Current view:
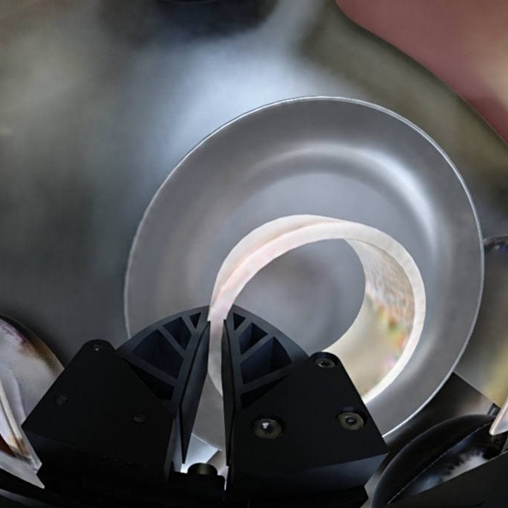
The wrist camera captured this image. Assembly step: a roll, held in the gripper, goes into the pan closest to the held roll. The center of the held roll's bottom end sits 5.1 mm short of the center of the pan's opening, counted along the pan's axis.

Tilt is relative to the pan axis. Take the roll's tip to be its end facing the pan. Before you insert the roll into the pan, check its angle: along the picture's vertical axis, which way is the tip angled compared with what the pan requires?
Up
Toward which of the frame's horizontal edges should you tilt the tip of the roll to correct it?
Toward the bottom edge
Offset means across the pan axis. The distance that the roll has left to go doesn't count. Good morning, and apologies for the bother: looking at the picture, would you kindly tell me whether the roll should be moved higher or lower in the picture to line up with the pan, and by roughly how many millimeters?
Lower, by 11.2 mm
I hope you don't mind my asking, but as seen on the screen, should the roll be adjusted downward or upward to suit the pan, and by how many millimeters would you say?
Downward, 11.2 mm
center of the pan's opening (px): [345, 311]
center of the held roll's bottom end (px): [298, 299]
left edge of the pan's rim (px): [128, 314]
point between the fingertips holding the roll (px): [218, 313]
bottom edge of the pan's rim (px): [320, 459]
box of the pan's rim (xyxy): [128, 100, 482, 461]
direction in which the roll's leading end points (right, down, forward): [0.00, -0.03, 1.00]
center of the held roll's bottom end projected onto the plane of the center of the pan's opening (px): [296, 296]
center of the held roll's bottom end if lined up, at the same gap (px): [349, 314]
